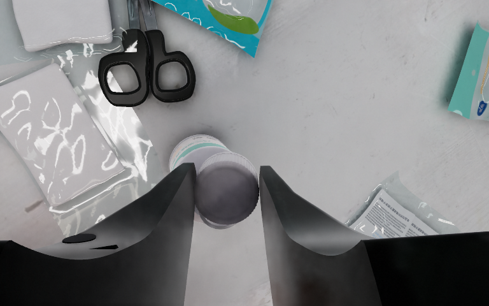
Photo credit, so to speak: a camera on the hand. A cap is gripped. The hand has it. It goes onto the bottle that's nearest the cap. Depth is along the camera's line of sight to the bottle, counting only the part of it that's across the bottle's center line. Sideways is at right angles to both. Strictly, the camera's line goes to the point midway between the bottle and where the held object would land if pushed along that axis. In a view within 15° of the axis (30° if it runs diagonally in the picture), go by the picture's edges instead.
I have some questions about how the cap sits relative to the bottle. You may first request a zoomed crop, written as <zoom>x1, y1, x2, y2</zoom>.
<zoom>120, 110, 280, 270</zoom>
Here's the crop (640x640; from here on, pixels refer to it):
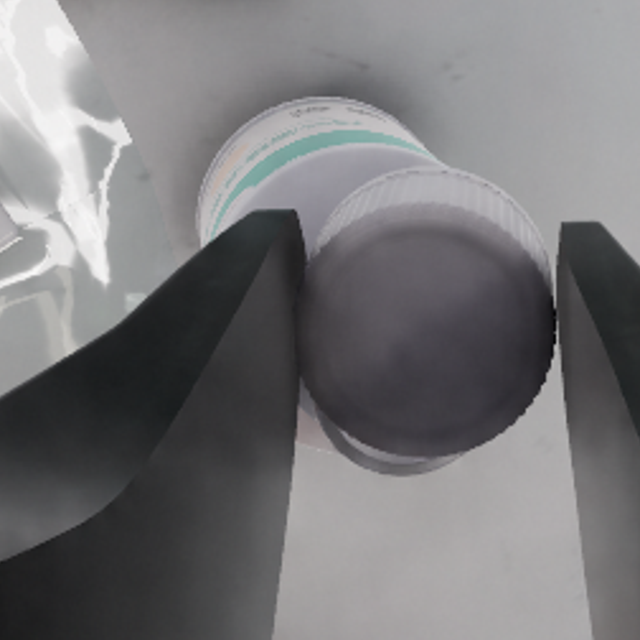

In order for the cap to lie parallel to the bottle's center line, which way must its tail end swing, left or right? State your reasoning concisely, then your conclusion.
Leading end at [430, 286]
20 mm back along its center line: [423, 334]
If it were straight, that would be at [465, 335]
The difference has a component of 35.3 px left
At about 9.86 px/mm, that's 35.3 / 9.86 = 3.6 mm
Its tail end leans asin(3.6 / 20) = 10° that way, so its leading end points right
=> Right

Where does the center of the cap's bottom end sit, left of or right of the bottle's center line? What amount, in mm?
8.0 mm right

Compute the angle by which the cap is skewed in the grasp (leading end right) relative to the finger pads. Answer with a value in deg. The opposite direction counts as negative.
0

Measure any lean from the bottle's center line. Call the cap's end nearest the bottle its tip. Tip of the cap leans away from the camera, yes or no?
Yes

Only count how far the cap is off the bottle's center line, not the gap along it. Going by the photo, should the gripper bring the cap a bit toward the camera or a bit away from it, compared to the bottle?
A bit away from the camera, 10.2 mm.

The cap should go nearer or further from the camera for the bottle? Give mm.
Further, 10.2 mm.
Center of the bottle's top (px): [409, 385]
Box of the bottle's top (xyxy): [313, 292, 502, 475]
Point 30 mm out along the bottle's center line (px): [460, 481]
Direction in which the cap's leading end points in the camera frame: [-0.01, -0.17, 0.99]
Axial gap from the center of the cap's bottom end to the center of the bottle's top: 3.2 mm
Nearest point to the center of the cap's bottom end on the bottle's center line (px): [414, 394]
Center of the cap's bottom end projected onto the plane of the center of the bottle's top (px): [425, 279]
